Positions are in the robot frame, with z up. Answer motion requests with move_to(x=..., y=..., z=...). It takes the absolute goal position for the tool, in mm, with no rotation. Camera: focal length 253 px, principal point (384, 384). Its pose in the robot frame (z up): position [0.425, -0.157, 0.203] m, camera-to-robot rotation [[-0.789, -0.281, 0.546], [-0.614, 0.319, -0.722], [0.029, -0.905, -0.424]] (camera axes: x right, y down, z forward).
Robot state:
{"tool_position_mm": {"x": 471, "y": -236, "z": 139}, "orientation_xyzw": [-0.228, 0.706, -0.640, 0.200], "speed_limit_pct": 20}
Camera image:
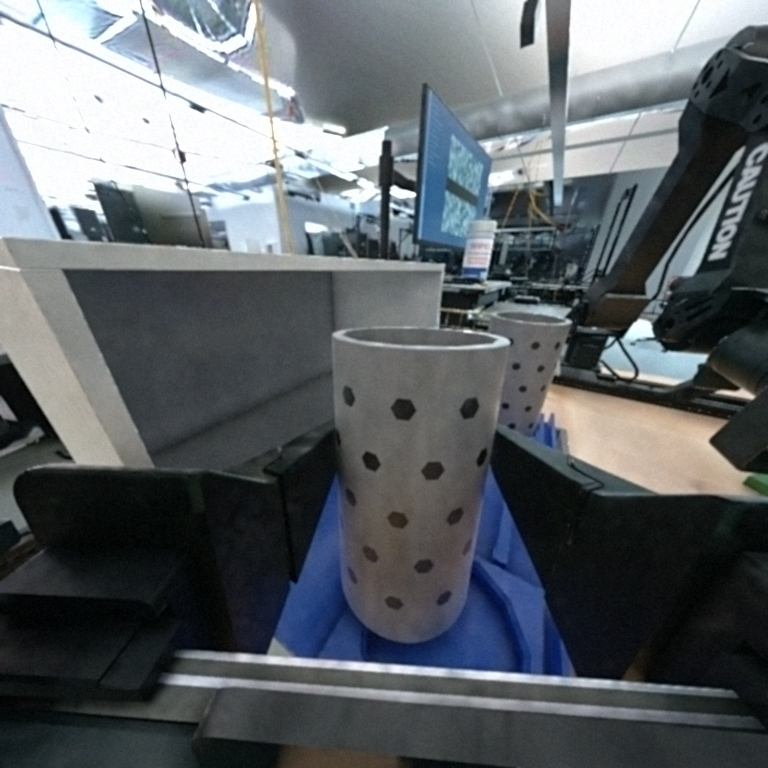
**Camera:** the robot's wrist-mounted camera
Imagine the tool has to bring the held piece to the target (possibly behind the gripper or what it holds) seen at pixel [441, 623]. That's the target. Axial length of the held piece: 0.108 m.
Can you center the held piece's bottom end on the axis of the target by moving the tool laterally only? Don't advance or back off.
move_to(x=447, y=-230, z=139)
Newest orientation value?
[-0.228, 0.706, -0.640, 0.200]
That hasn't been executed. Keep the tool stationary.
move_to(x=471, y=-236, z=139)
